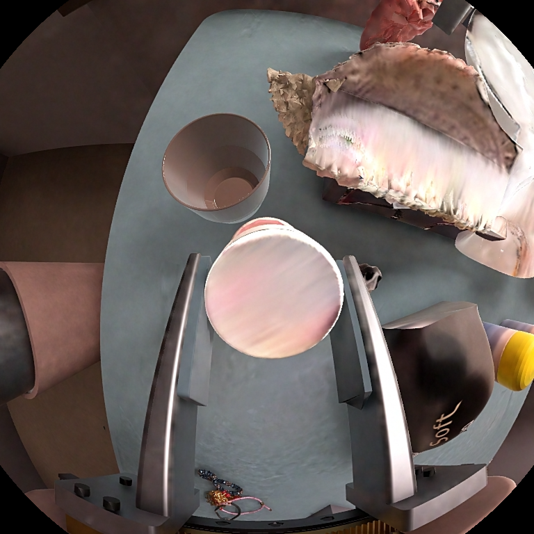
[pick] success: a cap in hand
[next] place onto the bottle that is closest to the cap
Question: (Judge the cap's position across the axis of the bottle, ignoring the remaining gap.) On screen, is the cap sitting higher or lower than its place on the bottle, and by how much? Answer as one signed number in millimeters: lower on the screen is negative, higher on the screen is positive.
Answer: -11.2 mm
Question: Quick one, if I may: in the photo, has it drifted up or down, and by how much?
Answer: Down, 11.2 mm
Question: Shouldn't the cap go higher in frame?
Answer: Yes
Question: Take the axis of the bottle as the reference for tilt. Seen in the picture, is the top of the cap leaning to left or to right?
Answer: right
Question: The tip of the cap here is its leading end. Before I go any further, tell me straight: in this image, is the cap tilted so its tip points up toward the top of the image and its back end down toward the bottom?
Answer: Yes
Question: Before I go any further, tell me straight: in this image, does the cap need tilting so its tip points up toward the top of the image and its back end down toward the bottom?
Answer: No
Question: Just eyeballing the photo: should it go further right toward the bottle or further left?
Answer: It should go further left.
